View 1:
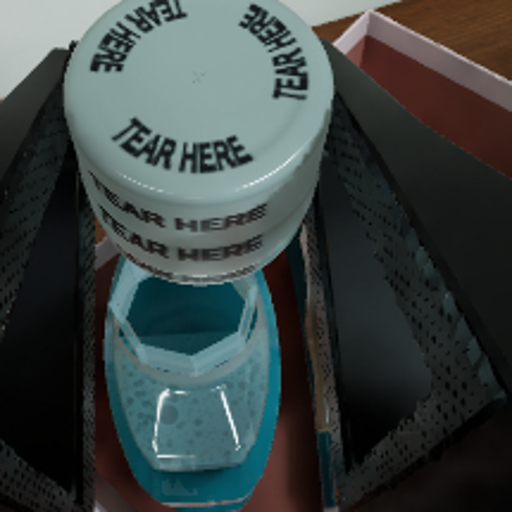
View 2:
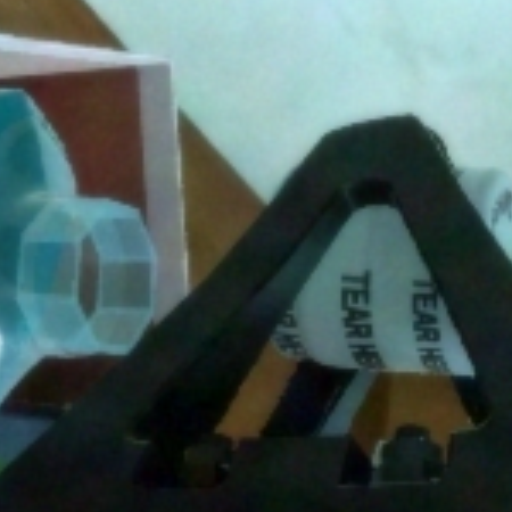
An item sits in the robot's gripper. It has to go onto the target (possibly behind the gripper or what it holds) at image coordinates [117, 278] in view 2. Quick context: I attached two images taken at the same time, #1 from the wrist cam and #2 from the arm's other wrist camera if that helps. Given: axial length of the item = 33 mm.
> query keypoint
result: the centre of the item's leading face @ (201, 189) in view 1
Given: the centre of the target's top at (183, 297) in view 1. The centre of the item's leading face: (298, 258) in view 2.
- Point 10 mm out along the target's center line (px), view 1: (180, 277)
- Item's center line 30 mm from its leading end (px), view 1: (198, 86)
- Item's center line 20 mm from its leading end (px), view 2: (420, 267)
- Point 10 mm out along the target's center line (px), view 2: (171, 280)
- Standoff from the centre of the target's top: 28.5 mm
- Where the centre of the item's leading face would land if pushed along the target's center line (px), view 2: (141, 258)
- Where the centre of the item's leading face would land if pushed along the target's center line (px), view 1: (206, 261)
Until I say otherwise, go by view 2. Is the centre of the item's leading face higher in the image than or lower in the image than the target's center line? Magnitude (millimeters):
Higher, 3.5 mm
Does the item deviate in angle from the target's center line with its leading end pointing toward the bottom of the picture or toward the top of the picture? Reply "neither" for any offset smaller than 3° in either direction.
Up
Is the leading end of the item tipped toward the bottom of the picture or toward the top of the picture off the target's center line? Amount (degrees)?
Up, 5°
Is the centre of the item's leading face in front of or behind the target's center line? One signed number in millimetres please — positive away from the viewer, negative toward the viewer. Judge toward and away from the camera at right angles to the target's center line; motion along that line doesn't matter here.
7.7
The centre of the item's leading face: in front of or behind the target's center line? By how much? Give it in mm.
Behind, 7.7 mm
